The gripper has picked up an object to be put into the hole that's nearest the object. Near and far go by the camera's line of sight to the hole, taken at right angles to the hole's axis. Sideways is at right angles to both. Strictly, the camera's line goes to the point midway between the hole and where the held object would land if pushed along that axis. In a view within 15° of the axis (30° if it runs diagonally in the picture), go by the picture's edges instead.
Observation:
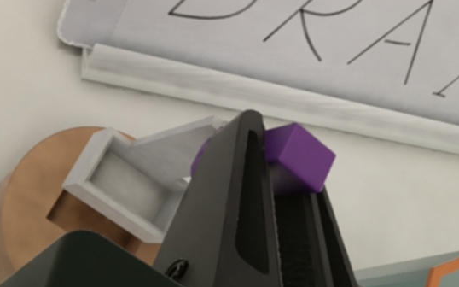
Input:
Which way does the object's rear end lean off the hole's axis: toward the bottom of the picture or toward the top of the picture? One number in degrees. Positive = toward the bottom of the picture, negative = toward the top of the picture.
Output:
8.9
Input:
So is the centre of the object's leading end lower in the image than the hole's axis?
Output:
No
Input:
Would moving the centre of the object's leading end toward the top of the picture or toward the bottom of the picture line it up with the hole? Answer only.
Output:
Down
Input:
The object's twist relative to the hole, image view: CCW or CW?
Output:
CCW
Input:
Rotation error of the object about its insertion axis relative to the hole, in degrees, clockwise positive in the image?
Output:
-2.1
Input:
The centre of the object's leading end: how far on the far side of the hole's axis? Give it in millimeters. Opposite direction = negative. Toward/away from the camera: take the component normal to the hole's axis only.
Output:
-1.6
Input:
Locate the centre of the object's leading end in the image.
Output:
x=120, y=188
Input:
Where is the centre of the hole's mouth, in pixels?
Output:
x=101, y=219
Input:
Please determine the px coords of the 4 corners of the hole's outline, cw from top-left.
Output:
x=76, y=168, x=153, y=220, x=126, y=270, x=45, y=217
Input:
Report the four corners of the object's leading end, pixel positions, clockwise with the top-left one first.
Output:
x=93, y=132, x=174, y=190, x=146, y=243, x=60, y=186
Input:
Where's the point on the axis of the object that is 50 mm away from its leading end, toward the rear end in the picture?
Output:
x=187, y=177
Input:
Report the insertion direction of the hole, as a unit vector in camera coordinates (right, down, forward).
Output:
[-0.46, 0.27, 0.84]
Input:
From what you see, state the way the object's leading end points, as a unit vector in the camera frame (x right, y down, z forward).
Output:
[-0.49, 0.11, 0.87]
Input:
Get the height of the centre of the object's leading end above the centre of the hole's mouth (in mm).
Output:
32.4 mm
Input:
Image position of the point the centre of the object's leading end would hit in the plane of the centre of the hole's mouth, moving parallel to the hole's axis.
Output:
x=90, y=207
